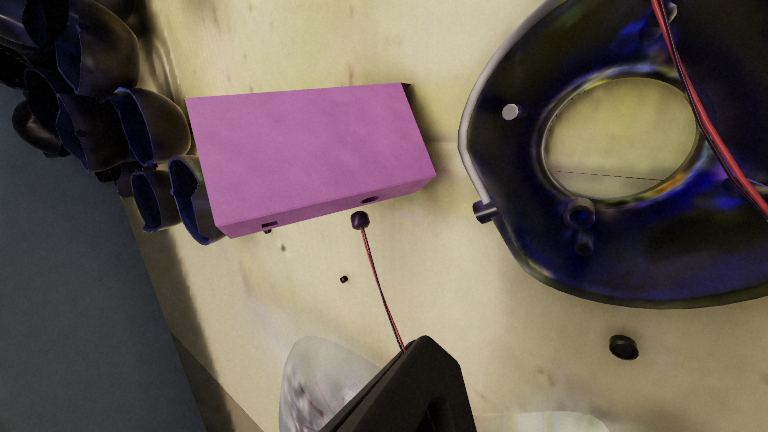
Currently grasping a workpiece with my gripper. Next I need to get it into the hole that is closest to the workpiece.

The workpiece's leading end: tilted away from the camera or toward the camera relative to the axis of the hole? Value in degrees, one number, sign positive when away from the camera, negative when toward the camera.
15
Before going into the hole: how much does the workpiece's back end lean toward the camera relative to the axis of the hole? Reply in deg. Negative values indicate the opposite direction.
15
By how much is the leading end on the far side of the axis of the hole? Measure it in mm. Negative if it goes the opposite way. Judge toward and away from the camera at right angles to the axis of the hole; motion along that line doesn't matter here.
-0.8
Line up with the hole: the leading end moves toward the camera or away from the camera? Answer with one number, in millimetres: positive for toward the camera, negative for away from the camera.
-0.8
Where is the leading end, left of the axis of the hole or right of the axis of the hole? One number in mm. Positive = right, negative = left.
-5.6
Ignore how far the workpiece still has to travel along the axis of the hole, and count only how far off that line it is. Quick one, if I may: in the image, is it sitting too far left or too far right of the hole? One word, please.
left
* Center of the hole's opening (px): [370, 199]
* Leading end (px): [358, 213]
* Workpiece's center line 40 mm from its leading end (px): [396, 331]
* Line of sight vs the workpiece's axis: 64°
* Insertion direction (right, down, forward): [-0.32, -0.93, 0.16]
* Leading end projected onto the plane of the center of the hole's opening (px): [355, 204]
